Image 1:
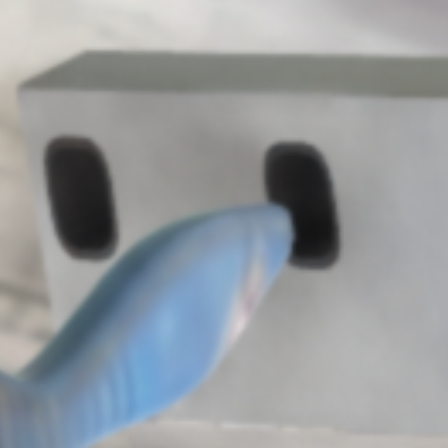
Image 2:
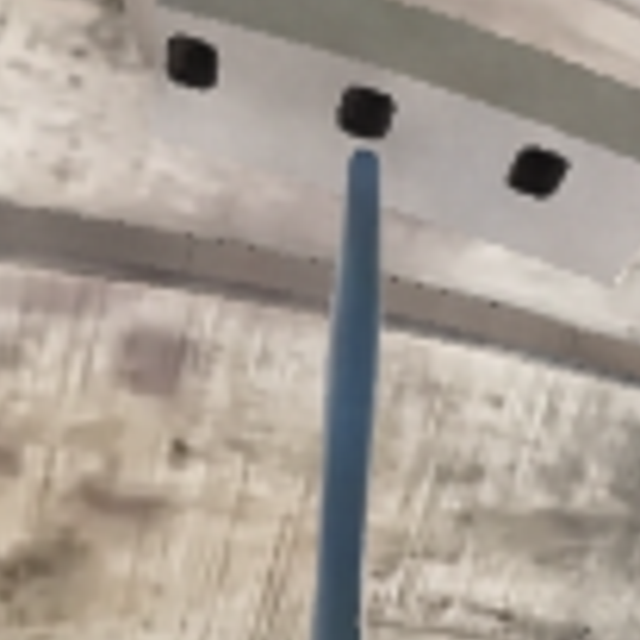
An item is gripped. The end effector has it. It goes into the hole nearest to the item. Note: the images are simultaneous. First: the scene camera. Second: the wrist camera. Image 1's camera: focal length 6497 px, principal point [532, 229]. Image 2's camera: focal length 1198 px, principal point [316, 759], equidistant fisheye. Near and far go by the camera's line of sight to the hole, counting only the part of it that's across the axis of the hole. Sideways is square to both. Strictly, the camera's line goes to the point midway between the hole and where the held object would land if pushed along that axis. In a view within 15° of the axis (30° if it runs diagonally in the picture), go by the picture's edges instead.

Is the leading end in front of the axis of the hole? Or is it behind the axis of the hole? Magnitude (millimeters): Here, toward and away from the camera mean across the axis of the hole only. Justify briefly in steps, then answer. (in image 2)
Image 2: leading end at [364, 149], hole at [365, 113]
Image 1: leading end at [279, 222], hole at [301, 205]
Let g be the gap along the axis, d the offset away from image 2's camera, and s the offset to the right in image 2
s ≈ 1.9 mm
In image 2 it looks 6.4 mm out along the axis: 0.81 g + 0.58 d = 6.4
In image 1 it looks 0.4 mm across the axis (down is positive): 0.89 d + 0.45 s = 0.4
Solving: g = 8.3 mm, d = -0.5 mm
Answer: 0.5 mm in front
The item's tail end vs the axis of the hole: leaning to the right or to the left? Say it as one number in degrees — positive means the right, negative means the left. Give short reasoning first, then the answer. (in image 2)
Leading end at [364, 149]
50 mm back along its center line: [349, 398]
If it were straight, that would be at [286, 388]
The difference has a component of 63.6 px to the right
At about 6.03 px/mm, that's 63.6 / 6.03 = 10.5 mm
Its tail end leans asin(10.5 / 50) = 12° that way, so its leading end points to the left
Answer: 12
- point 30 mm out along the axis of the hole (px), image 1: [172, 279]
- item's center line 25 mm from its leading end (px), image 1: [208, 280]
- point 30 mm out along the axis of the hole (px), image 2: [321, 244]
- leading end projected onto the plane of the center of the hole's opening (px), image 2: [375, 115]
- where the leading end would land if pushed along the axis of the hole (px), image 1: [314, 202]
